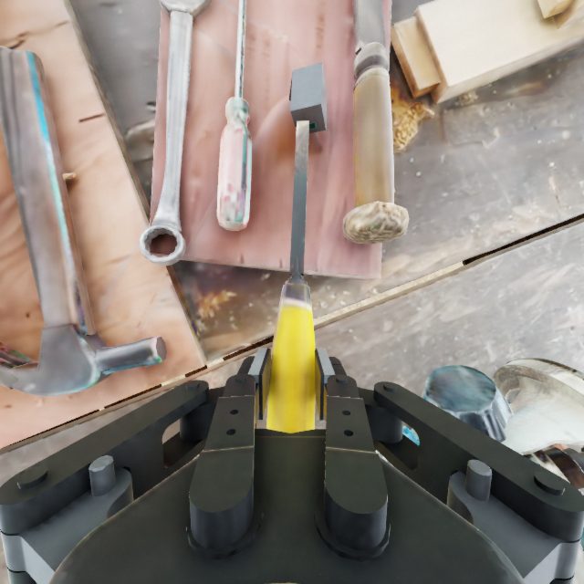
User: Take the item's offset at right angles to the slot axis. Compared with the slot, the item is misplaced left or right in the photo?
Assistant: Left
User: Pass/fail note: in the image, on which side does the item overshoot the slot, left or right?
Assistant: Left
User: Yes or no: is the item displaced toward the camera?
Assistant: Yes
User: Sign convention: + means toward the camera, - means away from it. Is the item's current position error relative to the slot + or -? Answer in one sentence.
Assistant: The error is +.
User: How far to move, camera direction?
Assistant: 7.9 mm away from the camera.
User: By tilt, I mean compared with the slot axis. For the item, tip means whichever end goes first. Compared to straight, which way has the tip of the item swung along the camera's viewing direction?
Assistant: Toward the camera
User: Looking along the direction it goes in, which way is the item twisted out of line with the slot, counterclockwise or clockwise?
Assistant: It's twisted 11° clockwise out of line.
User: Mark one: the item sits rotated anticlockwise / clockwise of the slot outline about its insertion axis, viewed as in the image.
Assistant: clockwise
